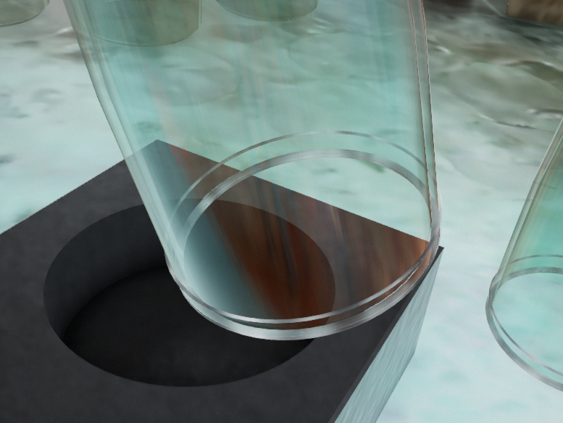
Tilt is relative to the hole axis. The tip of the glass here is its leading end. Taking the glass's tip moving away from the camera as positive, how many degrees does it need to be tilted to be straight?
-5.8°

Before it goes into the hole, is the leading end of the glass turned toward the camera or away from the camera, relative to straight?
away

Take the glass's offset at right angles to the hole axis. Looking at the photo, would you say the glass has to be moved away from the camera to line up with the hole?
No

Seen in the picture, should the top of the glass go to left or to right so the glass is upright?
right

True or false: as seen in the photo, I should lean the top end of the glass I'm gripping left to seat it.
False

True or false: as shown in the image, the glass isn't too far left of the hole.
True
